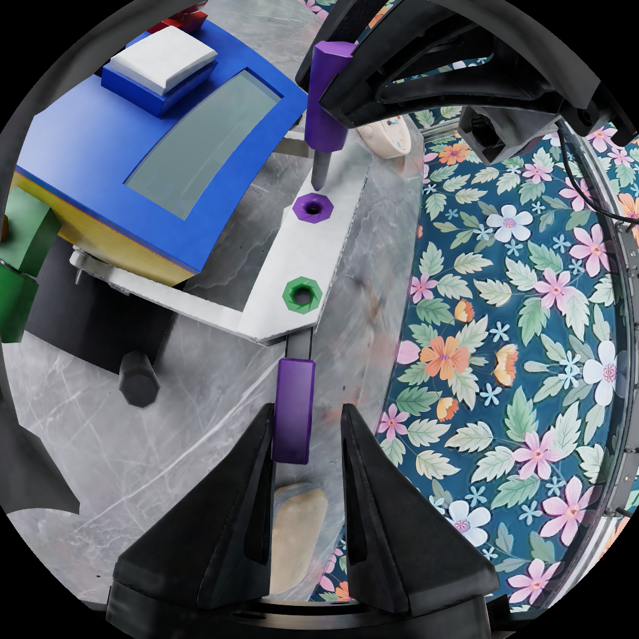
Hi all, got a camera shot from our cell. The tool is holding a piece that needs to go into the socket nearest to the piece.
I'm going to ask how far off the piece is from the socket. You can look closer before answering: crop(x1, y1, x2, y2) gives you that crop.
crop(260, 120, 370, 230)
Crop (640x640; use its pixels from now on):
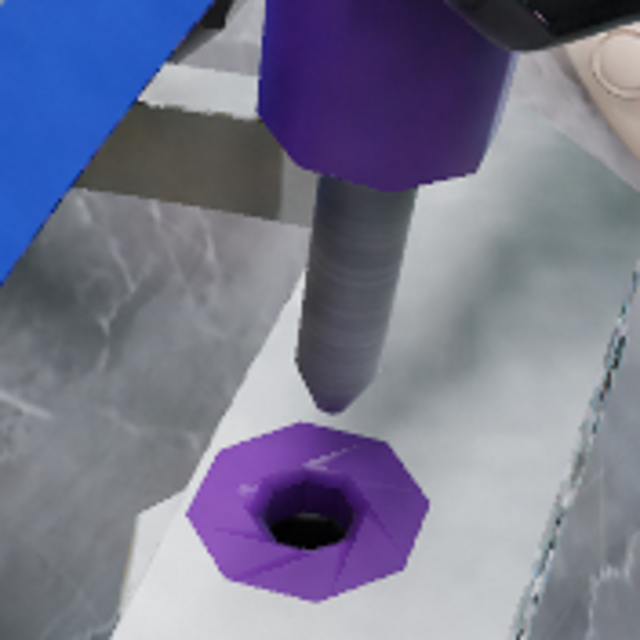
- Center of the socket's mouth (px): [308, 507]
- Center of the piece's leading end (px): [331, 403]
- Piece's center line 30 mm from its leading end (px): [383, 96]
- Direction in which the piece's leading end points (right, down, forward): [-0.10, 0.16, 0.98]
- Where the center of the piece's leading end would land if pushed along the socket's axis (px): [329, 466]
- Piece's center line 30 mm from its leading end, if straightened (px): [340, 68]

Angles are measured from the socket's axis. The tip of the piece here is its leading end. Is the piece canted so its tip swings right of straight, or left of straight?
Left

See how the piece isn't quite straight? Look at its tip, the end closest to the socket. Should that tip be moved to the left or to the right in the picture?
Right

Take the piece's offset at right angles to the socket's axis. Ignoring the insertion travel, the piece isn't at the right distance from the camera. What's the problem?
It's too far from the camera.

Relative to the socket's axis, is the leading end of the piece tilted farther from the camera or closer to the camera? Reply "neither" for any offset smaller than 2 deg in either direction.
Farther

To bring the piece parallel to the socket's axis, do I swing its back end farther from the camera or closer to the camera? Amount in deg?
Farther, 5.1 deg
